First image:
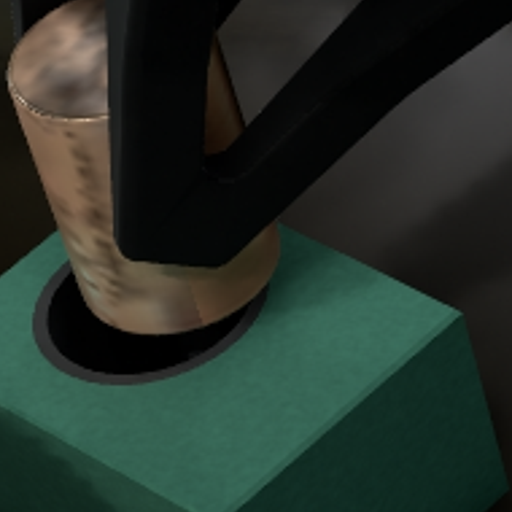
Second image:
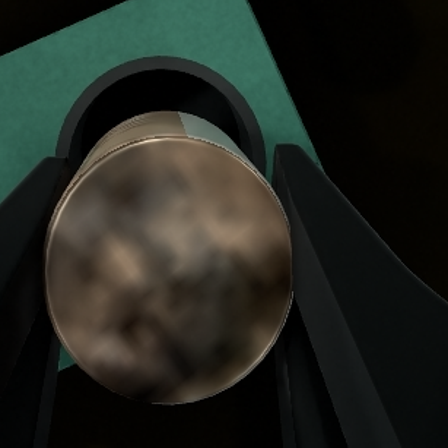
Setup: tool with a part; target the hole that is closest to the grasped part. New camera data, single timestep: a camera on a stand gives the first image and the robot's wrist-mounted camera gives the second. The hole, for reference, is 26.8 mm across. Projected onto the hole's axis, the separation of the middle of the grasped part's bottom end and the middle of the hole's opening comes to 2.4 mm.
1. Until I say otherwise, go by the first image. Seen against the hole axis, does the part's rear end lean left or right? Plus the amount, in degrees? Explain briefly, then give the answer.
Leading end at (181, 267)
10 mm back along its center line: (162, 207)
If it were straight, that would be at (163, 207)
The difference has a component of 1.0 px left
At about 8.04 px/mm, that's 1.0 / 8.04 = 0.1 mm
Its rear end leans asin(0.1 / 10) = 1° that way, so its leading end points right
Final answer: 1° left
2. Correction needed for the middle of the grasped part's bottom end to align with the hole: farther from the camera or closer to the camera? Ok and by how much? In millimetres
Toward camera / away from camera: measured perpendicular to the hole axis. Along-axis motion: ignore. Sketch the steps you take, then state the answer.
Leading end at (181, 267), hole at (150, 300)
Gap along the axis ≈ 2.4 mm
Pushed straight in, it lands at (186, 281)
Its miss has a component of 7.4 px farther from the camera
Scale that way ≈ 5.07 px/mm
Offset = 7.4 / 5.07 = 1.5 mm
Final answer: 1.5 mm closer
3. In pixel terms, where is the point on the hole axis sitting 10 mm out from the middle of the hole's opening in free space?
(131, 241)
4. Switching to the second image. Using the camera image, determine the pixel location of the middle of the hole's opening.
(160, 164)
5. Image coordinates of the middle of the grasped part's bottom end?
(165, 205)
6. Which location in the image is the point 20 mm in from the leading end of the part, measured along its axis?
(167, 234)
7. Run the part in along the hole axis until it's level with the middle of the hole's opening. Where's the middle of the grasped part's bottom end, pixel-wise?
(165, 202)
